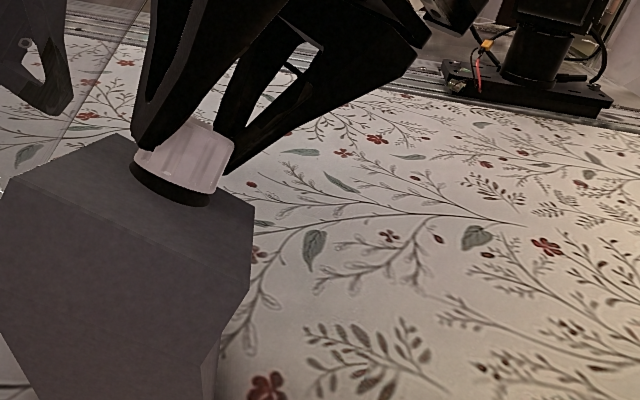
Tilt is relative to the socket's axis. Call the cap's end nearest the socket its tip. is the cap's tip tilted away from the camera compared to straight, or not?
no
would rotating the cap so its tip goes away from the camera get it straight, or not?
yes
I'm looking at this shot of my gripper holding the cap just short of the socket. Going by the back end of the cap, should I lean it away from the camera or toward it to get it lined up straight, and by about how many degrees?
Toward the camera, 9°
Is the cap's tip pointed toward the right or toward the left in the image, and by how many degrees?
Toward the right, 4°
